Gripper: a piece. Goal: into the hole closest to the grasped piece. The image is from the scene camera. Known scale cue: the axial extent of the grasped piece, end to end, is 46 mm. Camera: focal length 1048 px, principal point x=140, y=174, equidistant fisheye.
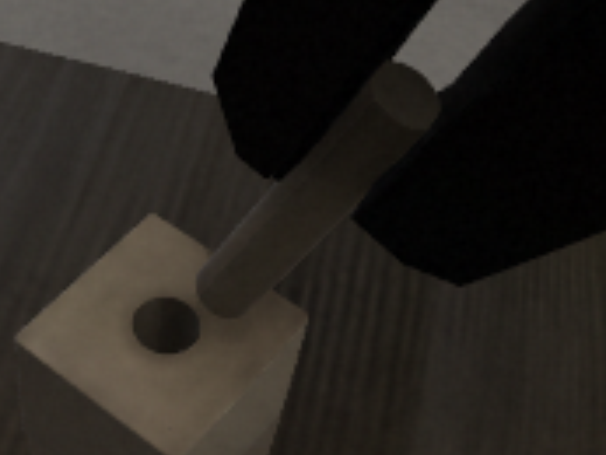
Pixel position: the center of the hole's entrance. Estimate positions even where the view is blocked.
x=166, y=324
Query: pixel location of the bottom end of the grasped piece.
x=223, y=291
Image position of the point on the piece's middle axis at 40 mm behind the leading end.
x=375, y=128
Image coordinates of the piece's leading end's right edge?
x=252, y=299
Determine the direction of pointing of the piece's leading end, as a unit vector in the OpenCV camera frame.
[-0.34, 0.51, 0.79]
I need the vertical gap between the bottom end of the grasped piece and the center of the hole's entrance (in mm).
5.6 mm
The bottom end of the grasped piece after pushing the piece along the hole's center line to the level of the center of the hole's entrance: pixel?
x=219, y=315
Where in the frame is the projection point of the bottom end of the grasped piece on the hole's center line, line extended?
x=169, y=300
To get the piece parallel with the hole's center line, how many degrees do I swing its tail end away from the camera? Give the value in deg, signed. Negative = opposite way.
7.4
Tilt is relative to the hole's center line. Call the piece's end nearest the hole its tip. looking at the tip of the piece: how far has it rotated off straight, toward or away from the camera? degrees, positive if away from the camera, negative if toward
+7.4°
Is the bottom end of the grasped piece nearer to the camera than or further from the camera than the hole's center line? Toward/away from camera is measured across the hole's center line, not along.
further
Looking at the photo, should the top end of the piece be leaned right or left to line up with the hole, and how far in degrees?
Left, 18.5°
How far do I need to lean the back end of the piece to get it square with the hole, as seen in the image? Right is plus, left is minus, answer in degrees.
-18.5°
